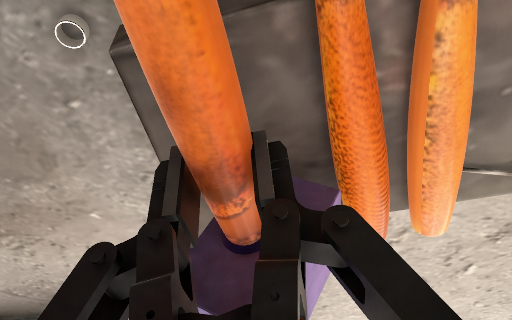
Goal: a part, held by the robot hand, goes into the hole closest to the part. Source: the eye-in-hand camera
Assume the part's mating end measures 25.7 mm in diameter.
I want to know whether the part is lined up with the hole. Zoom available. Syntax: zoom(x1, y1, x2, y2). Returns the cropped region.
zoom(110, 50, 340, 280)
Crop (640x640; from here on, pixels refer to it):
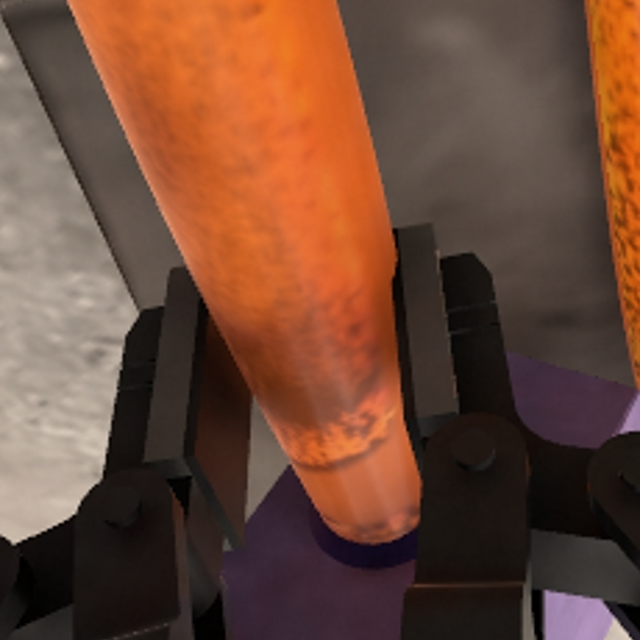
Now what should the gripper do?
Tilt the part's rear end 8° to the far side, pivoting on its leading end. Shift the part 2.0 mm to the near side. Then guide it straight in.
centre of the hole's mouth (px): (381, 505)
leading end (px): (377, 491)
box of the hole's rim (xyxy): [308, 446, 454, 569]
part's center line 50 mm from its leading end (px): (322, 333)
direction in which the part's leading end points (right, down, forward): [0.15, 0.60, 0.78]
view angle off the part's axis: 30°
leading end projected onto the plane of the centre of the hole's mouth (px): (378, 496)
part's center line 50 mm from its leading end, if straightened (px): (323, 297)
